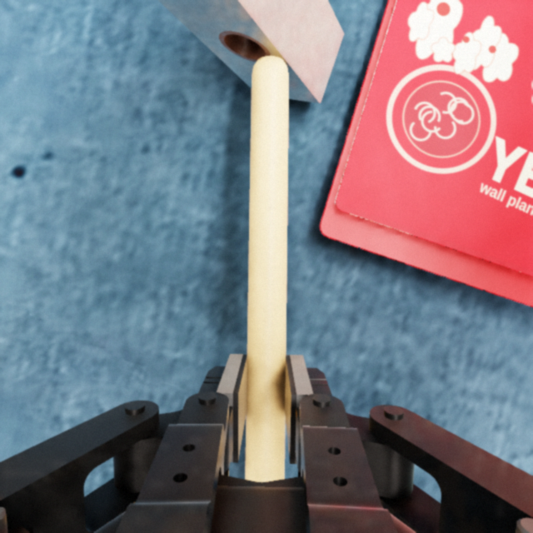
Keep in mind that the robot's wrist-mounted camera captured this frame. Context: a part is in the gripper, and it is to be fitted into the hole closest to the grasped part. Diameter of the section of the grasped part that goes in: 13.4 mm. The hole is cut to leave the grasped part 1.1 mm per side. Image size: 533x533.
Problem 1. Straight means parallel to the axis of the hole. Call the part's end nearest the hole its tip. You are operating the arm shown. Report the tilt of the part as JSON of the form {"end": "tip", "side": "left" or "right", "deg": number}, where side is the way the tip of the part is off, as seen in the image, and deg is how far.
{"end": "tip", "side": "left", "deg": 18.0}
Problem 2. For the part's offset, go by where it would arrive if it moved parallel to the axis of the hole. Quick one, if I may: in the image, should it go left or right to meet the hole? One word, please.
left
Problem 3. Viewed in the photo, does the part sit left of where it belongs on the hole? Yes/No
No
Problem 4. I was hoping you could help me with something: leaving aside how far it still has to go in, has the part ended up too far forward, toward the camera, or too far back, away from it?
forward
